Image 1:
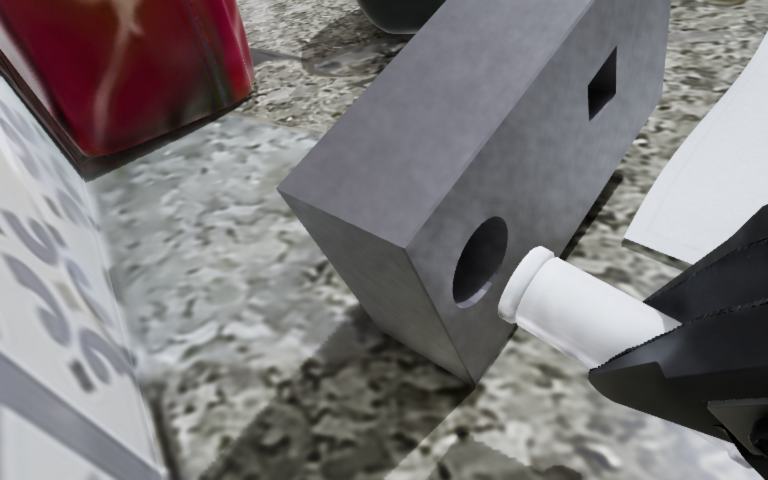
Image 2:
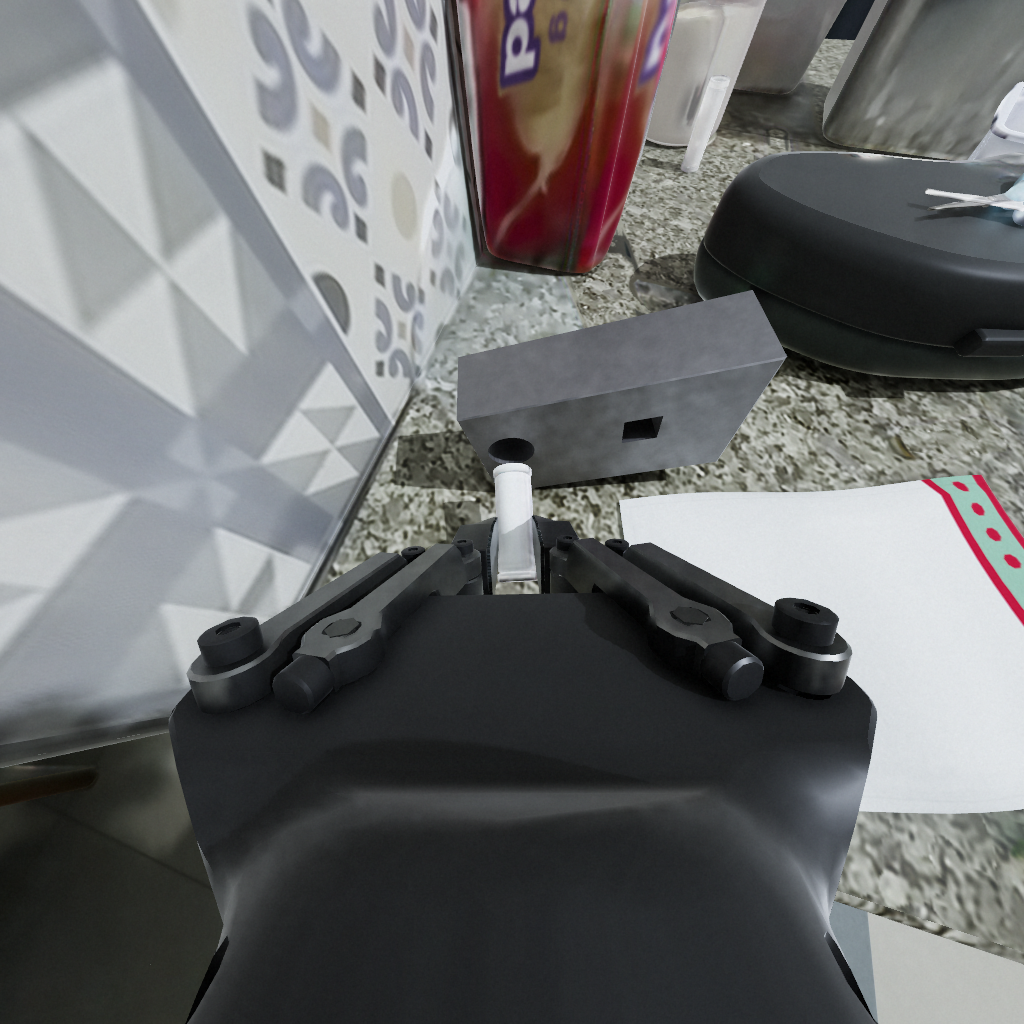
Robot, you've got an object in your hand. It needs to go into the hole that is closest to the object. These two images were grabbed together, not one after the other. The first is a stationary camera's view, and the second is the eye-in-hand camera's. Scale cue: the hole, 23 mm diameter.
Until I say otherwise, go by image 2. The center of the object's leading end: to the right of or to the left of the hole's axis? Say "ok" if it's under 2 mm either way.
ok
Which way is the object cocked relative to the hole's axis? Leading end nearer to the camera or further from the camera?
Nearer
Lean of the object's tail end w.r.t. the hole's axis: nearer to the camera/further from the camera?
Further
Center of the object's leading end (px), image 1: [518, 280]
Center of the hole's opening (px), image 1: [481, 262]
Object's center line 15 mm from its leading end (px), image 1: [580, 316]
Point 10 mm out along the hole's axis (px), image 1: [519, 279]
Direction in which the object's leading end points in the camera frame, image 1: [-0.77, -0.47, 0.44]
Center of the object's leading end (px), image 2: [512, 469]
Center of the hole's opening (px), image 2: [511, 451]
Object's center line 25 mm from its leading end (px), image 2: [514, 520]
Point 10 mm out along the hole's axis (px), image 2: [512, 469]
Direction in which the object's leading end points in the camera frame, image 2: [-0.05, -0.97, 0.23]
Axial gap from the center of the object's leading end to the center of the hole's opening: 9.8 mm
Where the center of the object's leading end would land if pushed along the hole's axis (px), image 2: [511, 452]
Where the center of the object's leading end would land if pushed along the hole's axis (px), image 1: [481, 264]
